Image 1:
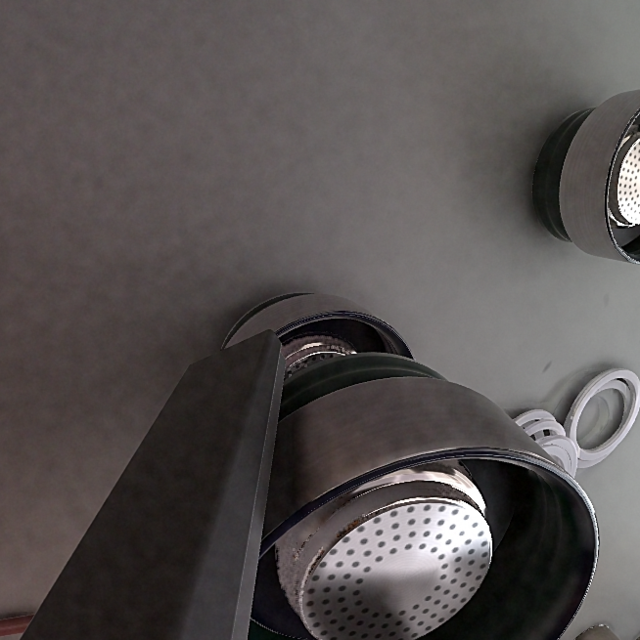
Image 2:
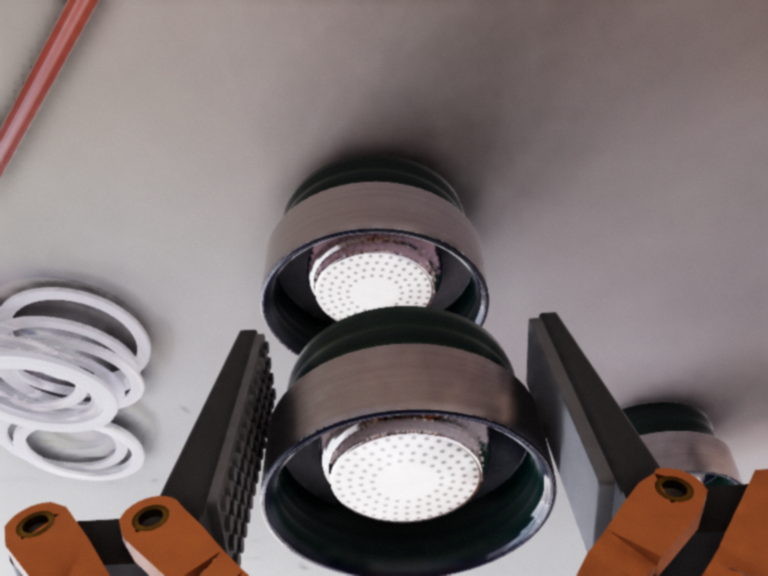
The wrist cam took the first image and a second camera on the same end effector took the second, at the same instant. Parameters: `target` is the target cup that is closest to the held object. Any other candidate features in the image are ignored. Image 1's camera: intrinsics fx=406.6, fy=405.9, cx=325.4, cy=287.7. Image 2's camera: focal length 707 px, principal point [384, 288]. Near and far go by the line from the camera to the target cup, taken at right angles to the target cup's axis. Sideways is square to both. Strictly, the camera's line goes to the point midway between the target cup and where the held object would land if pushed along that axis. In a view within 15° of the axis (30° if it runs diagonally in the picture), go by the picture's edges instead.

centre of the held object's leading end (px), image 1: [352, 460]
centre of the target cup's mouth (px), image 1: [328, 414]
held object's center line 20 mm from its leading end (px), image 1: [381, 531]
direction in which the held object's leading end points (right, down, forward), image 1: [-0.22, -0.32, 0.92]
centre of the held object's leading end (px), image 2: [401, 386]
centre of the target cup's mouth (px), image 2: [375, 311]
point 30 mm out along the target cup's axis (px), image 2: [376, 396]
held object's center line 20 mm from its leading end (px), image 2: [404, 446]
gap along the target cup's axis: 28.0 mm
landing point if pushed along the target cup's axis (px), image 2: [397, 307]
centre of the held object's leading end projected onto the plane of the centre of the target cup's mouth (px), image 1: [314, 402]
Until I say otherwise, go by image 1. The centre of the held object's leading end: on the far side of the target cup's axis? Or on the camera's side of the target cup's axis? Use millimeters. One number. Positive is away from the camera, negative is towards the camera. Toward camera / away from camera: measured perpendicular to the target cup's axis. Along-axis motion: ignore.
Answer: -6.8
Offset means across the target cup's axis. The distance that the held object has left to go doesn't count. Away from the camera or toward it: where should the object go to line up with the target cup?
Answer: Away from it
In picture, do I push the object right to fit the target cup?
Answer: Yes
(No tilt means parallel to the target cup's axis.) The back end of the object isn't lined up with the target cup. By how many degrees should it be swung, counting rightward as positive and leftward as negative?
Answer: +9°
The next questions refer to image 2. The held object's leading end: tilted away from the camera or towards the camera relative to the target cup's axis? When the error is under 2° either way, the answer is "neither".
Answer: away
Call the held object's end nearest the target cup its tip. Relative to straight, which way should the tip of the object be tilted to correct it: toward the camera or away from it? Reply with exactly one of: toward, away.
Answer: toward
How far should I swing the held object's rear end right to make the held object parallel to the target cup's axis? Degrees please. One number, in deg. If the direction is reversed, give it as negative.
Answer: -1
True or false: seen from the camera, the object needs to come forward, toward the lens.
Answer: False
